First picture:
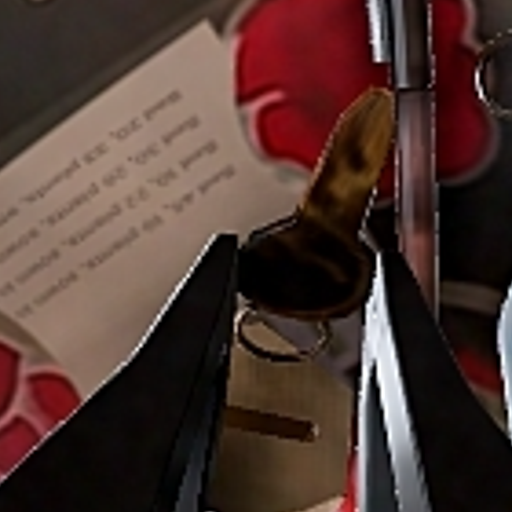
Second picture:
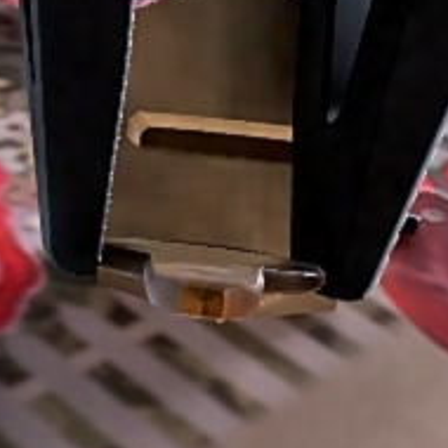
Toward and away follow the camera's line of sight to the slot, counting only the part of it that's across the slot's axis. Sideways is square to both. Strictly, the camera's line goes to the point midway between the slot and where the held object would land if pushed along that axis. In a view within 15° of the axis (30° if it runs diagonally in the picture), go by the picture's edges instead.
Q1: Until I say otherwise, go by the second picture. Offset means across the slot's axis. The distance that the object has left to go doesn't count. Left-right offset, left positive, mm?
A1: 3.4 mm
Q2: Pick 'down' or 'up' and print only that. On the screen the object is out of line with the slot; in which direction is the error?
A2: down
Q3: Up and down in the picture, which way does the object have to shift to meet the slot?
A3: Up
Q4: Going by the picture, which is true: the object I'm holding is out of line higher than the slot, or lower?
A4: lower
